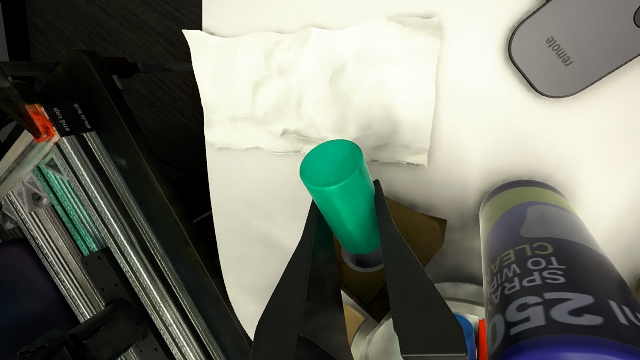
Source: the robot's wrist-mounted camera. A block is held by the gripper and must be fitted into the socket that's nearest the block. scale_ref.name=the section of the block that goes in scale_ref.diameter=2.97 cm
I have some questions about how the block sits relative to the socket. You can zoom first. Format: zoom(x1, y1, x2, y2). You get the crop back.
zoom(250, 100, 460, 310)
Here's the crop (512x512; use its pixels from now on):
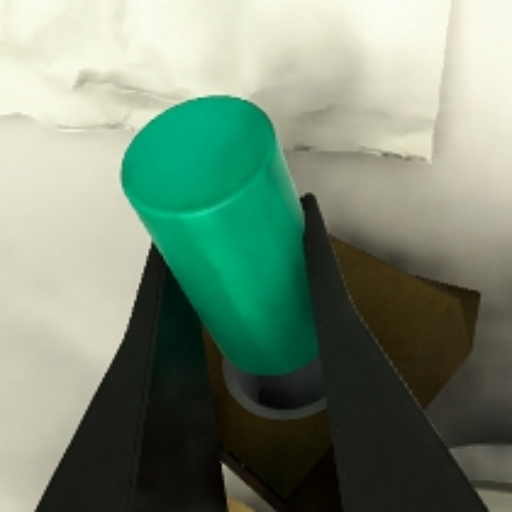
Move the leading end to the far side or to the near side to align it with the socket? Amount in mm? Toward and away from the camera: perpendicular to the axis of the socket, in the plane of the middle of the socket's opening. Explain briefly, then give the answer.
Leading end at (274, 319), socket at (289, 353)
Gap along the axis ≈ 14.6 mm
Pushed straight in, it lands at (291, 352)
Its miss has a component of 0.5 px to the far side
Scale that way ≈ 3.38 px/mm
Offset = 0.5 / 3.38 = 0.1 mm
Answer: near side, 0.1 mm
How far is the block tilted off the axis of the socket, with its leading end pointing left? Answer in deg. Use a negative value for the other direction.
+1
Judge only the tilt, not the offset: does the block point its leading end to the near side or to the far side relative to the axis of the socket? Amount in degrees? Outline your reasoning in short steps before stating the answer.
Leading end at (274, 319)
50 mm back along its center line: (209, 185)
If it were straight, that would be at (199, 174)
The difference has a component of 13.8 px to the near side
At about 3.36 px/mm, that's 13.8 / 3.36 = 4.1 mm
Its tail end leans asin(4.1 / 50) = 5° that way, so its leading end points to the far side
Answer: far side, 5°
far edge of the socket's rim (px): (267, 310)
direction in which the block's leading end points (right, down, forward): [0.34, 0.62, 0.70]
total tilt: 5°
